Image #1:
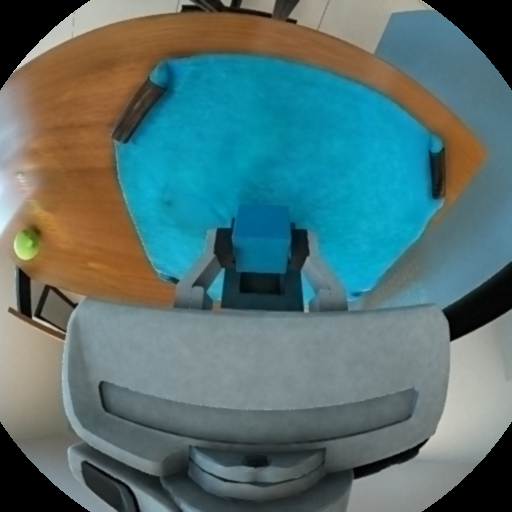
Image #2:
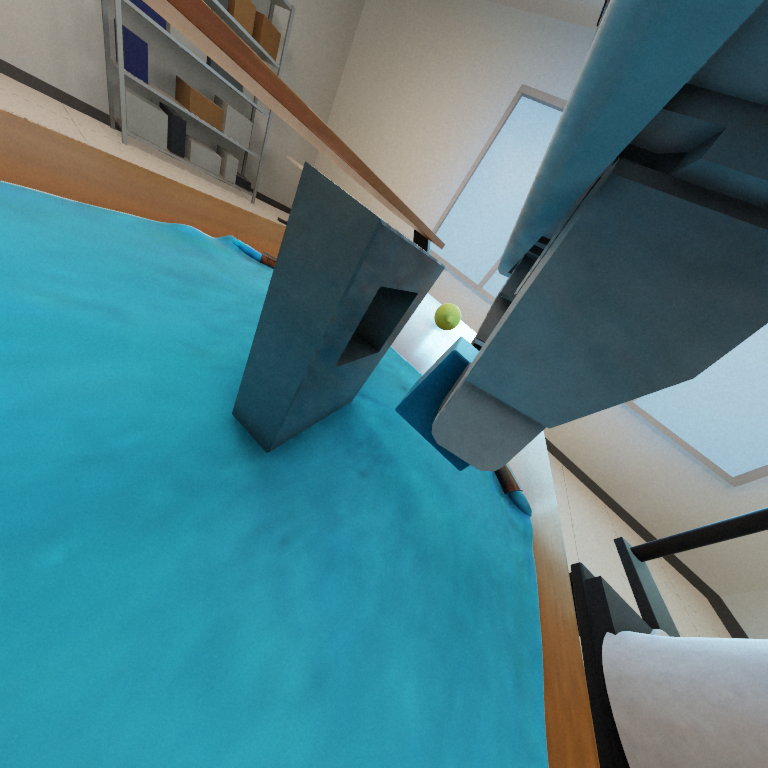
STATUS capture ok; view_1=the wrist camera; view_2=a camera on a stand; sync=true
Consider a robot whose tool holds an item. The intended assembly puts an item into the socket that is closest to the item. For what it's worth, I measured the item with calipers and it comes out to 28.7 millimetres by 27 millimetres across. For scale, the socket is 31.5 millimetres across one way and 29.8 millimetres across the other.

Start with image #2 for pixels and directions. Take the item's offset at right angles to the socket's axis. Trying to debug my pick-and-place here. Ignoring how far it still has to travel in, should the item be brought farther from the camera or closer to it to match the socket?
Closer
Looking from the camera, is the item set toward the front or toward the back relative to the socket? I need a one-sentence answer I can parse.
It is set toward the back.
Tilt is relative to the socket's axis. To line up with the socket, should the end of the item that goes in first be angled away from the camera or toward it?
away
